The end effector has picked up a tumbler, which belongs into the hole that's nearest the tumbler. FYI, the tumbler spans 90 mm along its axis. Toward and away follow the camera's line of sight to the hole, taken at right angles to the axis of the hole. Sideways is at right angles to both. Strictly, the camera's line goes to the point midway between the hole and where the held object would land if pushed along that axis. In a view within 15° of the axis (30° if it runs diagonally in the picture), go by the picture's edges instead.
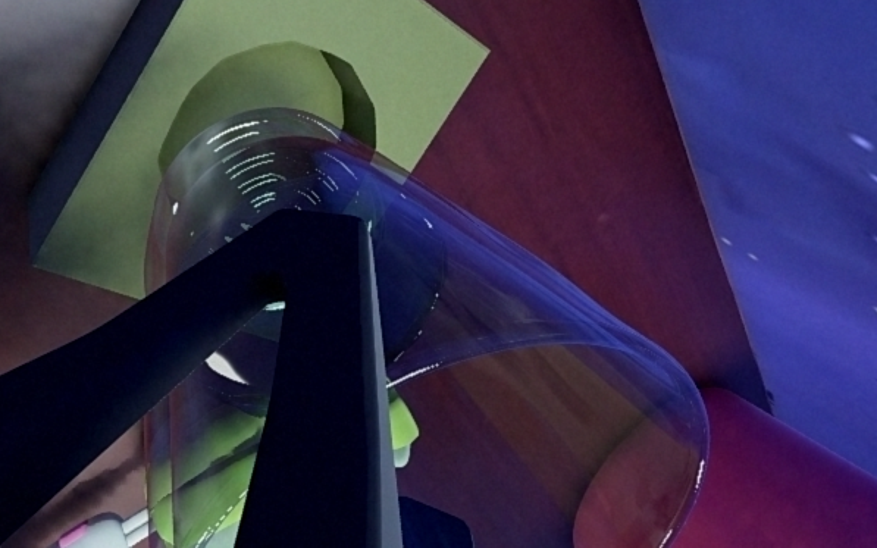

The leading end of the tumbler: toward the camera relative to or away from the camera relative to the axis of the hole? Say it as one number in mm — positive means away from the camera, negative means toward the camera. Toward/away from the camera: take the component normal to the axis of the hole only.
4.9
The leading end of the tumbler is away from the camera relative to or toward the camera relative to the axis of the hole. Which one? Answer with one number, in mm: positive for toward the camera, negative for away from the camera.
-4.9
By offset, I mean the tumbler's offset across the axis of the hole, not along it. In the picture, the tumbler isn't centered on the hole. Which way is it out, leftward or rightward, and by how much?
Leftward, 12.9 mm
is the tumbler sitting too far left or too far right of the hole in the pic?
too far left
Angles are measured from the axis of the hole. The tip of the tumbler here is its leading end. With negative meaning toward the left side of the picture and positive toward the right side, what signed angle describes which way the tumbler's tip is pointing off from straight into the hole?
+6°
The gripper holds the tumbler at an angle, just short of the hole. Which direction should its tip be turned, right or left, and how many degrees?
Left, 6 degrees
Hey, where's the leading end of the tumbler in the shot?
(260, 204)
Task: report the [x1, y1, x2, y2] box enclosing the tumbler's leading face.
[153, 105, 359, 291]
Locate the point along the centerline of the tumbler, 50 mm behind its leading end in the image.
(333, 340)
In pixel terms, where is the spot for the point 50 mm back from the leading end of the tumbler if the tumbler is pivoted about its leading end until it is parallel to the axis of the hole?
(357, 327)
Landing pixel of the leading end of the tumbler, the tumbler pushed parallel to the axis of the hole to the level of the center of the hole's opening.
(251, 193)
